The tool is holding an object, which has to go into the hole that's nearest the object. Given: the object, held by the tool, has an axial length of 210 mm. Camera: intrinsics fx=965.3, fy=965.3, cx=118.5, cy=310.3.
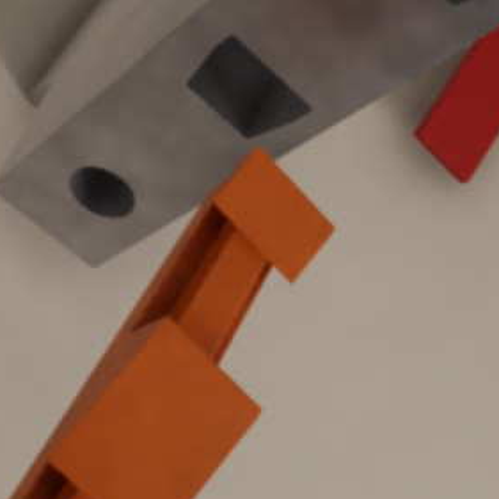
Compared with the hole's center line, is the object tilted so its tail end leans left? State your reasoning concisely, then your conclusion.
Leading end at (268,203)
50 mm back along its center line: (145,412)
If it were straight, that would be at (178,440)
The difference has a component of 41.0 px left
At about 6.77 px/mm, that's 41.0 / 6.77 = 6.1 mm
Its tail end leans asin(6.1 / 50) = 7° that way, so its leading end points right
Answer: Yes
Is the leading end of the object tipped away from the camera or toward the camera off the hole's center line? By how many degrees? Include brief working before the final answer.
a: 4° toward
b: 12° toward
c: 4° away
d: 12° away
If it were straight, the object would be seen about 49° from end-on
It's seen about 45° from end-on
Its tail end leans 49 - 45 = 4° toward the camera, so its leading end points away from the camera
Answer: c
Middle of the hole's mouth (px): (244,93)
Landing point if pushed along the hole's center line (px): (304,109)
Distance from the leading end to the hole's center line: 11.9 mm
